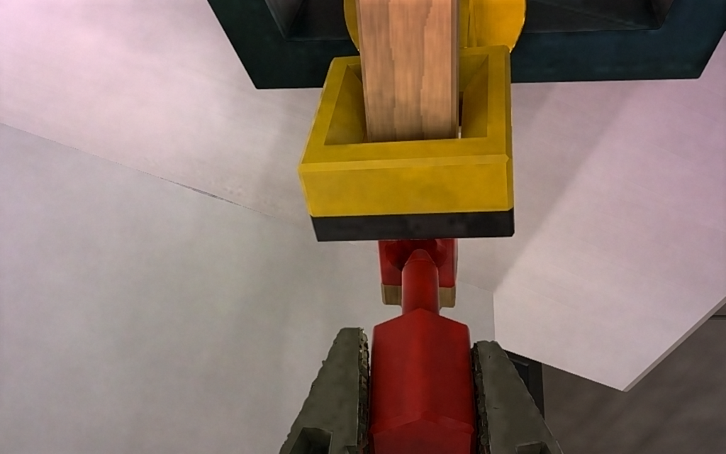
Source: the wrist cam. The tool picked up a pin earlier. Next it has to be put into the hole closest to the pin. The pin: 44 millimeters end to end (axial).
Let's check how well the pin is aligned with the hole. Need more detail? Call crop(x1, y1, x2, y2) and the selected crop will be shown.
crop(350, 180, 530, 360)
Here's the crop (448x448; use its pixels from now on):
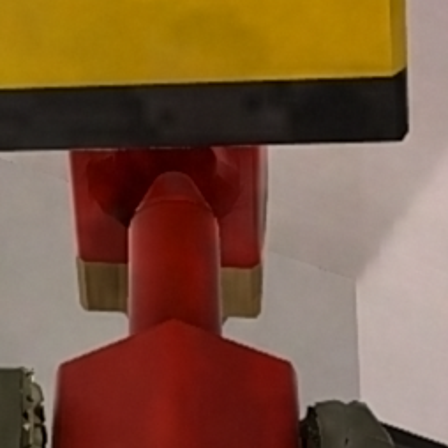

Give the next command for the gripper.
Swing the pin's back end 5 deg to the left, pivoting on its leading end. Shift the pin 0.8 mm to the left and 1.9 mm further from the camera. Then slide it straight in.
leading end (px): [173, 183]
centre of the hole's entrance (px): [163, 180]
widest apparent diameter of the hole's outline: 140 px
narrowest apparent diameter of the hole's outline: 101 px
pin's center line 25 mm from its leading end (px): [176, 432]
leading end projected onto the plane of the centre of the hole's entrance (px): [175, 164]
